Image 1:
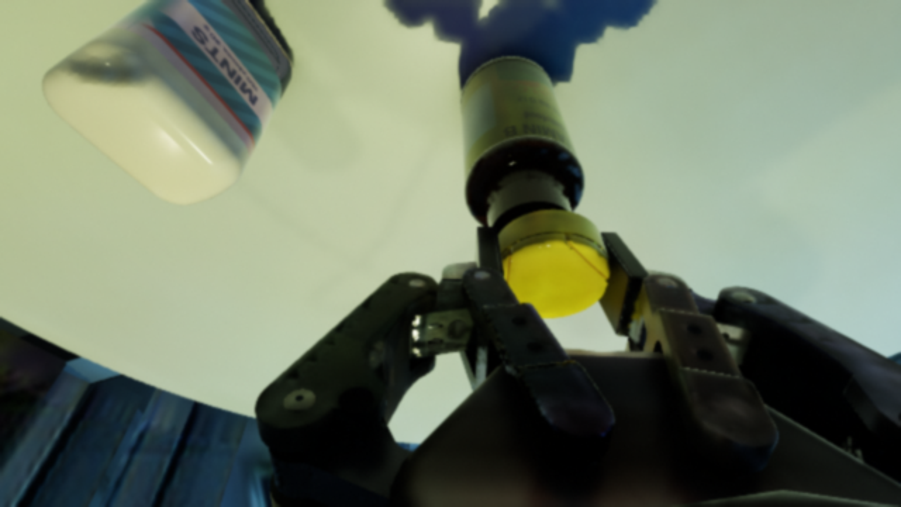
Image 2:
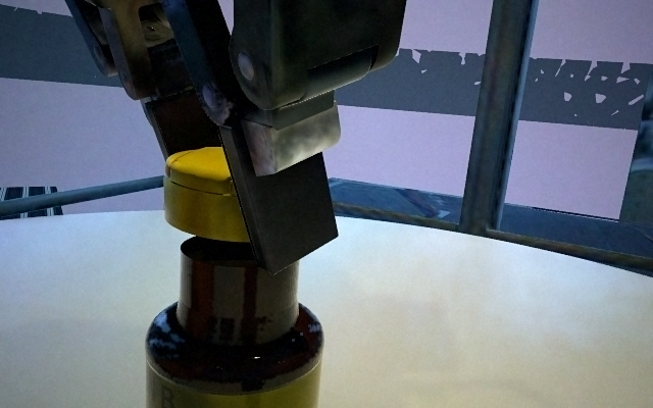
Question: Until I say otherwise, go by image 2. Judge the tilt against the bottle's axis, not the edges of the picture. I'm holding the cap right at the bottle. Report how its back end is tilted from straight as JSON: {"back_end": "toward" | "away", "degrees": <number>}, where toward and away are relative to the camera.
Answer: {"back_end": "toward", "degrees": 3}

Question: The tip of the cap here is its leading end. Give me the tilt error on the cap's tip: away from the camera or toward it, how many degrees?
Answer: Away from the camera, 3°

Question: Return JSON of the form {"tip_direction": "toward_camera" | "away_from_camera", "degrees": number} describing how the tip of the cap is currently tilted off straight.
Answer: {"tip_direction": "away_from_camera", "degrees": 3}

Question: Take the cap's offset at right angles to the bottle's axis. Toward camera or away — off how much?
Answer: 4.6 mm away from the camera.

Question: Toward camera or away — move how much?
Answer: 4.6 mm toward the camera.

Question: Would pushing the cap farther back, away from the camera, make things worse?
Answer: Yes

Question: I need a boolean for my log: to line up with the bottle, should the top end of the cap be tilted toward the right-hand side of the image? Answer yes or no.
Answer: no

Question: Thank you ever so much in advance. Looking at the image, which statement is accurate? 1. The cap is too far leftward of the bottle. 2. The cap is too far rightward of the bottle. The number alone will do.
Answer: 1

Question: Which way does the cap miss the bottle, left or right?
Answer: left

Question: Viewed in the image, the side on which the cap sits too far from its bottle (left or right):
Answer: Left
